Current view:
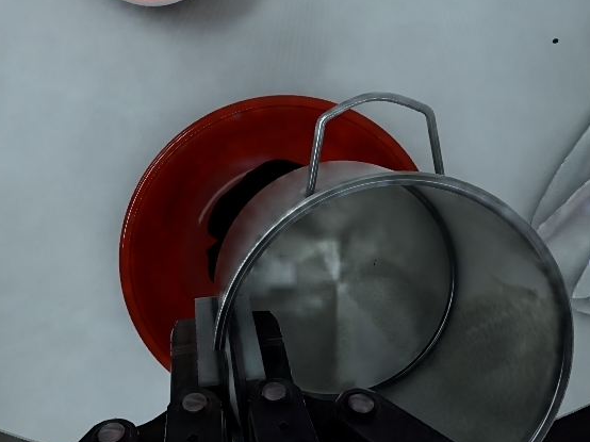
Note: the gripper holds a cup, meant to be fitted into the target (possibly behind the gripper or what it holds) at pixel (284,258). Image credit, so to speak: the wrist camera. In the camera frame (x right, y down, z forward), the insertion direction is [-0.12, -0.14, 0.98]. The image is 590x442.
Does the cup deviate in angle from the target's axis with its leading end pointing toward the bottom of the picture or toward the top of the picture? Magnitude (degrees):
Down, 1°

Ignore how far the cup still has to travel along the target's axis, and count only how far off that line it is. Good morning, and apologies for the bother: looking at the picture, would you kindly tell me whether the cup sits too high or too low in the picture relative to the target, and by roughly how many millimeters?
Too high, by 14 mm

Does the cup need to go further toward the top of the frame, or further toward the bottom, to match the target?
Further toward the bottom

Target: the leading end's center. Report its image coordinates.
(337, 283)

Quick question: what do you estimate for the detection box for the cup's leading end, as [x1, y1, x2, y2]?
[215, 162, 455, 399]

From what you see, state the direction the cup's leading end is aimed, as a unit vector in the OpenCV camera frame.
[-0.09, -0.13, 0.99]

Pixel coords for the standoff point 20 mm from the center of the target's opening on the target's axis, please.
(291, 269)

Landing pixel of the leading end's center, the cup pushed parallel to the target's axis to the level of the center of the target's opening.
(291, 231)
